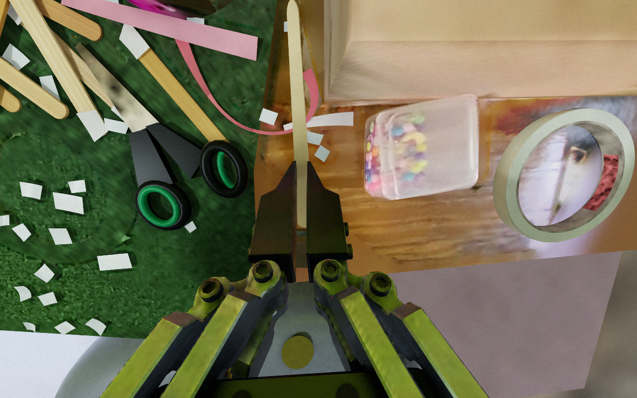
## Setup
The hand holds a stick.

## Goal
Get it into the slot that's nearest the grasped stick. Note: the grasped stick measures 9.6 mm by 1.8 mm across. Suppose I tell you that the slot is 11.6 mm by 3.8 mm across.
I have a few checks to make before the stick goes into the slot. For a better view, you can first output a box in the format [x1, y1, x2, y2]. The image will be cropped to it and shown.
[240, 180, 340, 280]
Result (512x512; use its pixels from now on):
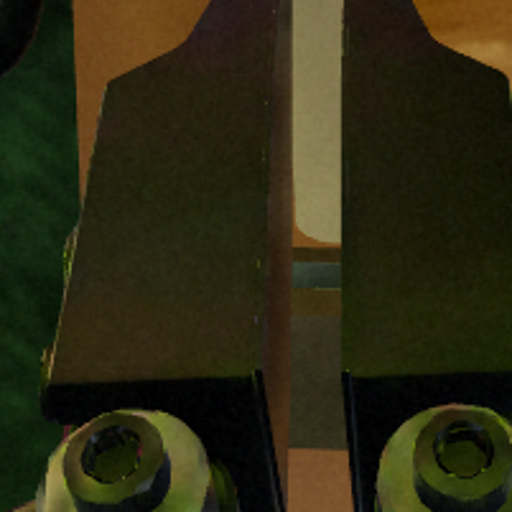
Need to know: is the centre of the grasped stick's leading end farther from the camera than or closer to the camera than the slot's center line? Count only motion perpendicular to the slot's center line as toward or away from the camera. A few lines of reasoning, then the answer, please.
Leading end at x=335, y=239, slot at x=301, y=275
Gap along the axis ≈ 3.1 mm
Pushed straight in, it lands at x=335, y=254
Its miss has a component of 17.3 px farther from the camera
Scale that way ≈ 6.21 px/mm
Offset = 17.3 / 6.21 = 2.8 mm
=> farther
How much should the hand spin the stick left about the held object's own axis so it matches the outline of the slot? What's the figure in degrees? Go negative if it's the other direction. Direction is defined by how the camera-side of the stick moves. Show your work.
Across its leading end, its midline runs from x=306, y=238 to x=363, y=240
Matched to the slot, that would run from x=306, y=238 to x=363, y=239
So it's rolled about 2° left
=> -2
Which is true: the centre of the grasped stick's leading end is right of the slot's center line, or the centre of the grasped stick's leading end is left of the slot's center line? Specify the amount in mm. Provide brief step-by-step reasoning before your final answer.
Leading end at x=335, y=239, slot at x=301, y=275
Gap along the axis ≈ 3.1 mm
Pushed straight in, it lands at x=335, y=254
Its miss has a component of 35.4 px right
Scale that way ≈ 7.79 px/mm
Offset = 35.4 / 7.79 = 4.5 mm
=> right, 4.5 mm
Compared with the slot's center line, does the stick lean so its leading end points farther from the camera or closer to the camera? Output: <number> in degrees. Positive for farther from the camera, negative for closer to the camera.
-5
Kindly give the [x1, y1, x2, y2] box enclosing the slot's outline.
[254, 262, 348, 288]
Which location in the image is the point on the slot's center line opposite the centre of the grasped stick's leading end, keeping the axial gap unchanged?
x=300, y=259
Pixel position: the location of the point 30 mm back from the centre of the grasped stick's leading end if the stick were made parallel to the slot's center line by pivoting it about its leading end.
x=325, y=66
